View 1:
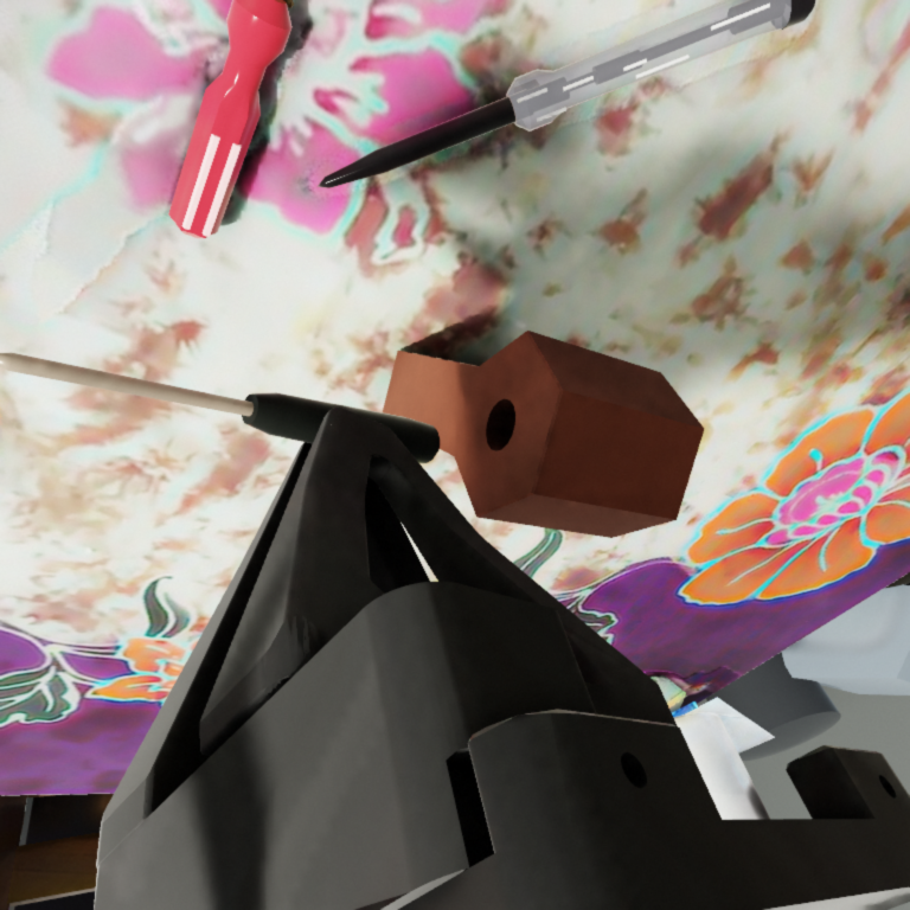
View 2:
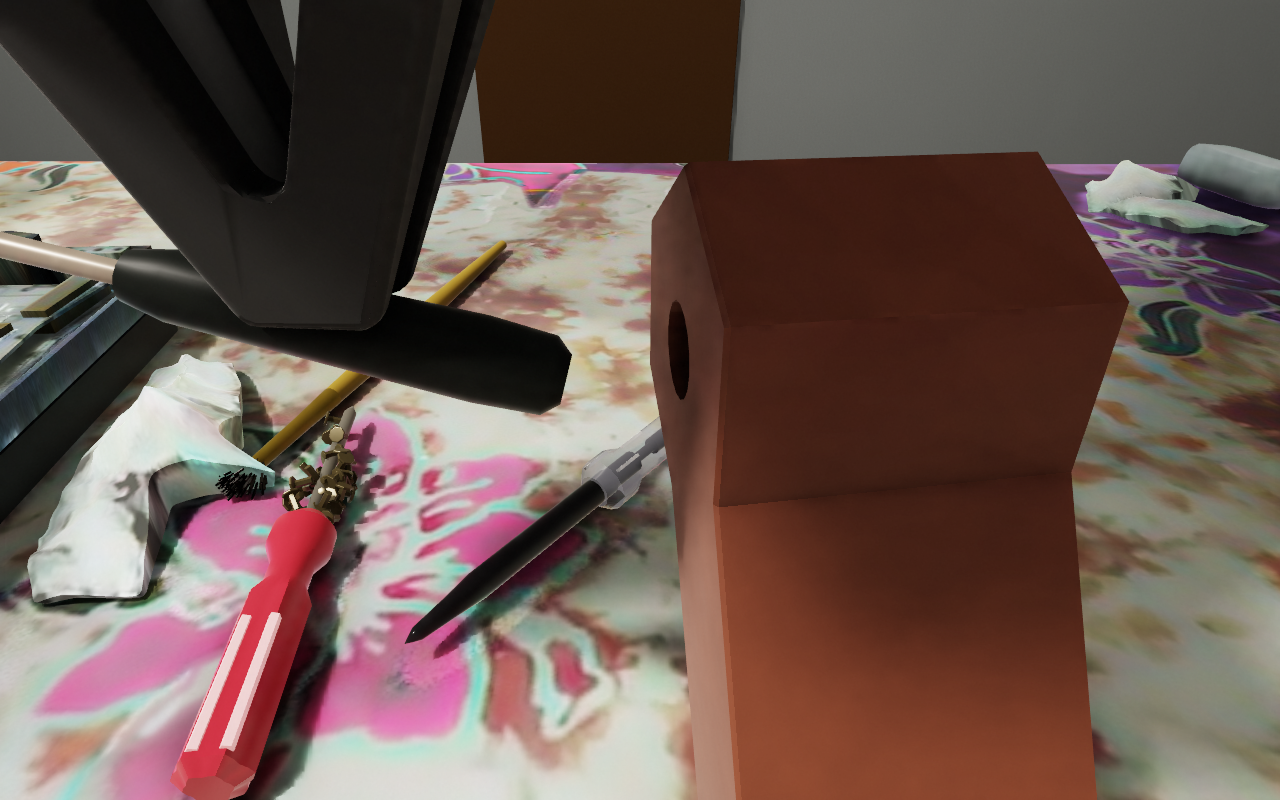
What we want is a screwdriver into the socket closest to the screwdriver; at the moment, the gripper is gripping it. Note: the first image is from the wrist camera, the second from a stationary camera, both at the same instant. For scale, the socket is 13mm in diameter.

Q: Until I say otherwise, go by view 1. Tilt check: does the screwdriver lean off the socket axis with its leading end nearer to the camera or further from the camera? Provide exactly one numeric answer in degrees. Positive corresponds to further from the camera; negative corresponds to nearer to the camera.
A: 17.8
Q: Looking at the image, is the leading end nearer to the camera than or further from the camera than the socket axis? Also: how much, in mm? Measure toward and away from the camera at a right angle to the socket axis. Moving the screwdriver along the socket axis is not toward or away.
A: further, 4.1 mm
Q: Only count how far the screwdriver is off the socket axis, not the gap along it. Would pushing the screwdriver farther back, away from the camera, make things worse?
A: Yes
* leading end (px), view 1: [431, 445]
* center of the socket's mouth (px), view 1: [500, 424]
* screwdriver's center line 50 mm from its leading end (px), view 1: [245, 408]
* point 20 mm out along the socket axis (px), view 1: [428, 408]
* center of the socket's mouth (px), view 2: [678, 350]
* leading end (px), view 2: [566, 379]
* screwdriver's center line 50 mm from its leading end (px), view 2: [120, 273]
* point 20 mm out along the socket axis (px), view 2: [524, 360]
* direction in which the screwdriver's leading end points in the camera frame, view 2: [0.97, 0.23, 0.10]
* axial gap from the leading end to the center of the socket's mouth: 15.3 mm
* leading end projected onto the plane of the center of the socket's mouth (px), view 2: [694, 370]
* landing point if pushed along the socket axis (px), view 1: [484, 455]
